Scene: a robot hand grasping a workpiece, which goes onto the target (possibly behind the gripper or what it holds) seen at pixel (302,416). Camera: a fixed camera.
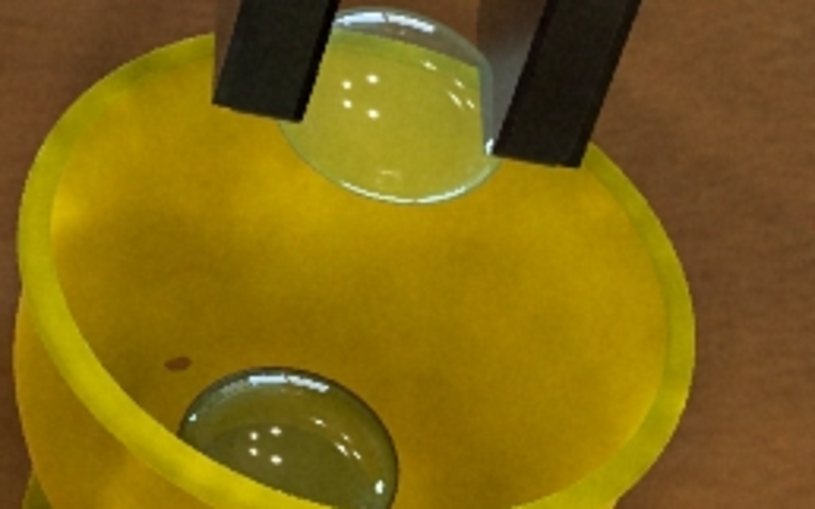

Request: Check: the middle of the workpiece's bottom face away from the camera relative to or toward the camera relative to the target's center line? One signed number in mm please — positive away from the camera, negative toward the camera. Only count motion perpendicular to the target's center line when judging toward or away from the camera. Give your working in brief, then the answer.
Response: Leading end at (384, 127), target at (302, 416)
Gap along the axis ≈ 35.3 mm
Pushed straight on, it lands at (290, 400)
Its miss has a component of 11.4 px away from the camera
Scale that way ≈ 8.1 px/mm
Offset = 11.4 / 8.1 = 1.4 mm
=> 1.4

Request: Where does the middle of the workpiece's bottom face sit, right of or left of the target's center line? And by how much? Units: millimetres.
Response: left, 1.6 mm

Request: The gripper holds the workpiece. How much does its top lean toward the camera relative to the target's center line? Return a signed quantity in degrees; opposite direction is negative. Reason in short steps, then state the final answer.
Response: Leading end at (384, 127)
10 mm back along its center line: (414, 46)
If it were straight, that would be at (413, 42)
The difference has a component of 3.0 px toward the camera
At about 8.12 px/mm, that's 3.0 / 8.12 = 0.4 mm
Its top leans asin(0.4 / 10) = 2° that way, so its leading end points away from the camera
=> 2

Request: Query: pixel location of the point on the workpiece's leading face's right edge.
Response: (495, 168)

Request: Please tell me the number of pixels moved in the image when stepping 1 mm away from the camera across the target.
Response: 8.1

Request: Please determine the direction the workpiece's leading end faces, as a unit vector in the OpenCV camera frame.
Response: [-0.25, 0.60, 0.76]
